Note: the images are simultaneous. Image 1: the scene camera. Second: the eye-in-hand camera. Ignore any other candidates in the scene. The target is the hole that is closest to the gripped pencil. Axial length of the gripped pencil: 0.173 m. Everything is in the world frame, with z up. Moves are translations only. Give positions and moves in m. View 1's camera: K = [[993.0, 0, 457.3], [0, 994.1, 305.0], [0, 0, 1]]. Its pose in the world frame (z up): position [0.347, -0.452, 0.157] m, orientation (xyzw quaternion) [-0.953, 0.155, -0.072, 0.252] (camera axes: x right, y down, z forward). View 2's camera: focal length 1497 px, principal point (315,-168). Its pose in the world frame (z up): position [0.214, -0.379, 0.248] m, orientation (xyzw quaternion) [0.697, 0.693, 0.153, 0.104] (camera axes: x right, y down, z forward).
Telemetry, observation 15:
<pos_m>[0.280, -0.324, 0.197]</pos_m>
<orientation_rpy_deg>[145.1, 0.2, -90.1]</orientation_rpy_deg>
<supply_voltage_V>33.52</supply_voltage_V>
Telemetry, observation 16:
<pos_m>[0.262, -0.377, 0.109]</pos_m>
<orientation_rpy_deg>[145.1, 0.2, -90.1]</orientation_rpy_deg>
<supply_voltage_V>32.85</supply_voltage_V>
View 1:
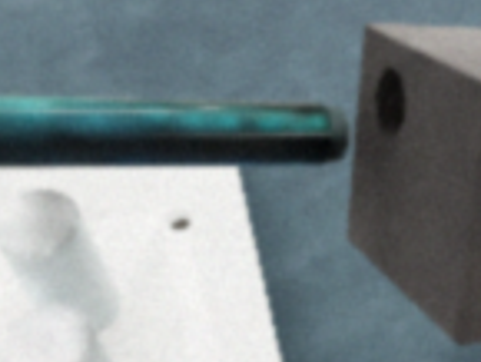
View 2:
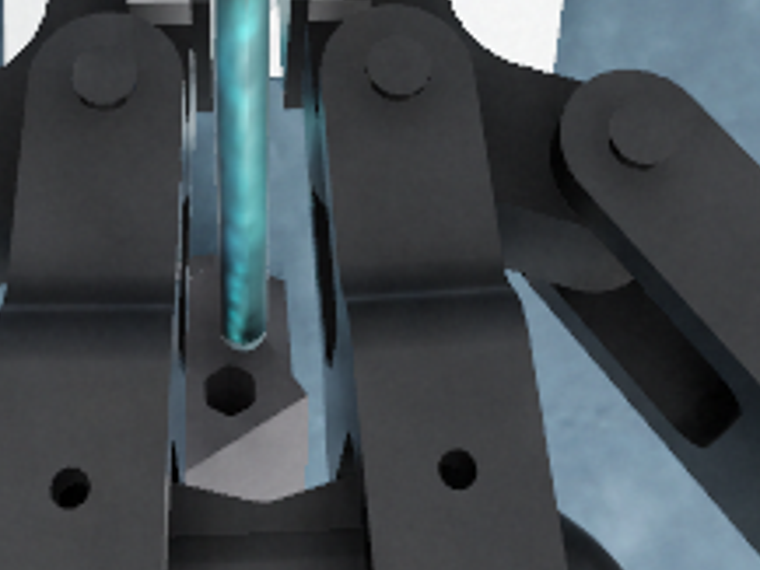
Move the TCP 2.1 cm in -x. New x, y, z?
[0.241, -0.377, 0.109]
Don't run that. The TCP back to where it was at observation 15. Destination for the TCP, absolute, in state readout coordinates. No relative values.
[0.280, -0.324, 0.197]
